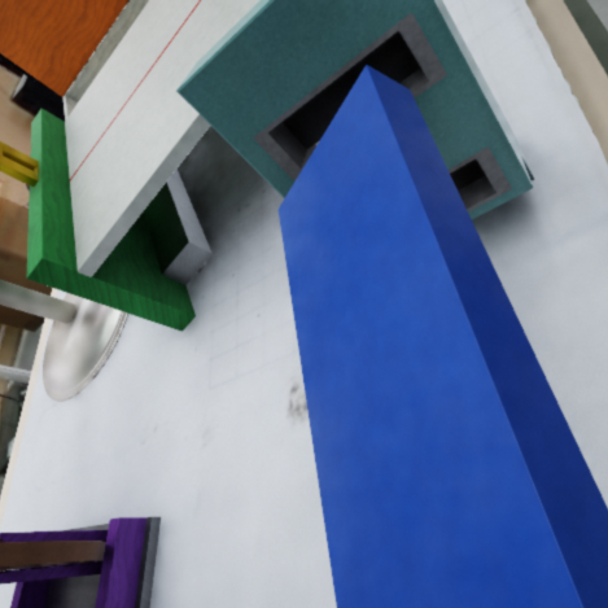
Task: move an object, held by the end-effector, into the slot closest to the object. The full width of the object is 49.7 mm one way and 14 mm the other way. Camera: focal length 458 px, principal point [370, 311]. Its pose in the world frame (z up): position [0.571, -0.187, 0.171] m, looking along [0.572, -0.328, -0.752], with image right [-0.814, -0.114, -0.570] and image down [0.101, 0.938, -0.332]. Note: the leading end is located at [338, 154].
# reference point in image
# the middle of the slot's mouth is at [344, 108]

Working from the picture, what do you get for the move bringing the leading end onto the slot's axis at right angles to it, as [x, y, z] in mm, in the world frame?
[-0.2, -0.1, 0.1]

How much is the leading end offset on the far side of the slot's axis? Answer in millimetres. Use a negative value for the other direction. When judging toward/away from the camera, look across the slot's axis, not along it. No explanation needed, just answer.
+0.3

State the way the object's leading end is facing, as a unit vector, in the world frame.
[0.40, -0.92, -0.02]

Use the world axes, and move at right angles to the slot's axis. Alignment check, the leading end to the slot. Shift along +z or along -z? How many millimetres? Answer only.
0.1 mm +z

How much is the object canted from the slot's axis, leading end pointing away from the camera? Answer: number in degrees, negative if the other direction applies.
-5.6

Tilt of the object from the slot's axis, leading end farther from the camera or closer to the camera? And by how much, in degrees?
5.6 degrees closer

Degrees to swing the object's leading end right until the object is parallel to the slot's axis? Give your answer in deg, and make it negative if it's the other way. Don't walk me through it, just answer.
+14.9

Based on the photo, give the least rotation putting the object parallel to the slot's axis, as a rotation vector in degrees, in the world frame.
[13, 6, -6]

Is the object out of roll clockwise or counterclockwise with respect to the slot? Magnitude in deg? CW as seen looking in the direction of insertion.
20.5 degrees counterclockwise

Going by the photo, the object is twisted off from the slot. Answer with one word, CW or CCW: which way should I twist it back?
CW
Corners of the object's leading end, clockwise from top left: [366, 63], [410, 89], [317, 222], [277, 209]
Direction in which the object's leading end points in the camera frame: [-0.21, -0.81, 0.55]
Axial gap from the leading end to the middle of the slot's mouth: 28.7 mm
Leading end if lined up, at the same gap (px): [338, 153]
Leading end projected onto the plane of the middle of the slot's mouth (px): [344, 109]
